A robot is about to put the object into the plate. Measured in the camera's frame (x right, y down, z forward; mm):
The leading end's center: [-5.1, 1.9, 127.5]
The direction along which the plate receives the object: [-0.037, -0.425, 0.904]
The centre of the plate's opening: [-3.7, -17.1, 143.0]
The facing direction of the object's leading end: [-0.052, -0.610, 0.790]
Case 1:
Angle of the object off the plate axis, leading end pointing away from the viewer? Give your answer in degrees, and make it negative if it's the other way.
-12

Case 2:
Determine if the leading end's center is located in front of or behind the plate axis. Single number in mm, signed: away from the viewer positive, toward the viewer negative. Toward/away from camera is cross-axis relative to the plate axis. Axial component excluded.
11

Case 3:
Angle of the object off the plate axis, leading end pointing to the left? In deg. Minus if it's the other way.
1

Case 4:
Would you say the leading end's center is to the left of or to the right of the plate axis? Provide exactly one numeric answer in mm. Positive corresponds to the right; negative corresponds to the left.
-2
